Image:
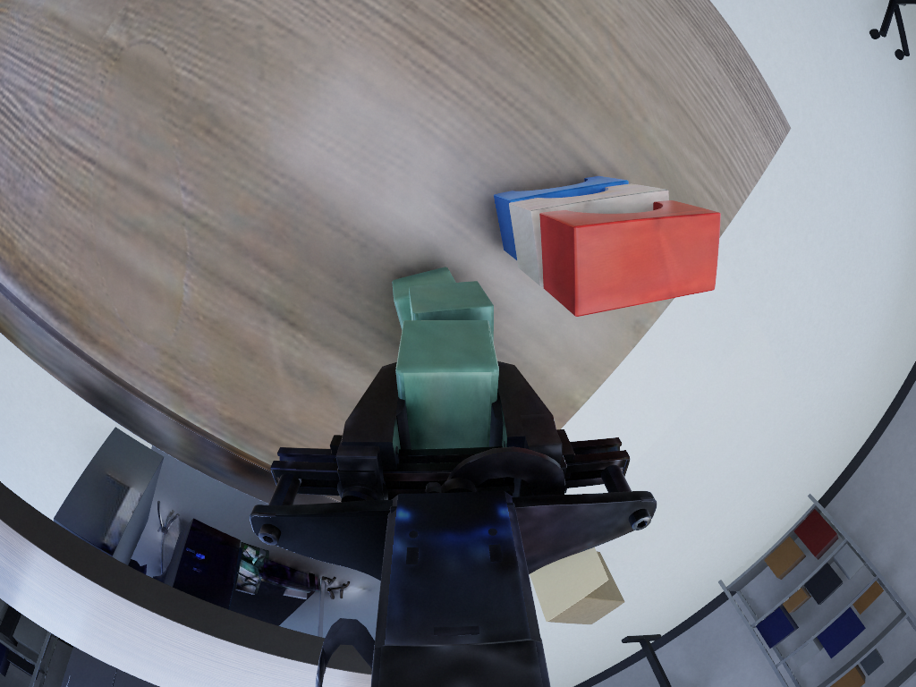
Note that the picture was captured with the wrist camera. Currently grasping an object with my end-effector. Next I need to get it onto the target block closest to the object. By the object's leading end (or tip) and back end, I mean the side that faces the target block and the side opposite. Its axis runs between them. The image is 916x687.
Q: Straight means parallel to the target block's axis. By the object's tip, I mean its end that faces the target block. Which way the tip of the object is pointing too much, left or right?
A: It points too much to the right.
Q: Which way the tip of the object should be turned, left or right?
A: It should be turned to the left.
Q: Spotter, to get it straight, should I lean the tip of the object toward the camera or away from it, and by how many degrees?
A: Away from the camera, 4°
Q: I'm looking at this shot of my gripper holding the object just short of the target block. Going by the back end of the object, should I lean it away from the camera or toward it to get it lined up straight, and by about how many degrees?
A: Toward the camera, 4°
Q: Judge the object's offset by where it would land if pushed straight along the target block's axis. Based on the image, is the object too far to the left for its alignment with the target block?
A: Yes
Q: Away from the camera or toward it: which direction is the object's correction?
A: Away from the camera.
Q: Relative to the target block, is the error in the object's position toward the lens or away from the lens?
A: Toward the lens
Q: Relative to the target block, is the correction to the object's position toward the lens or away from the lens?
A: Away from the lens
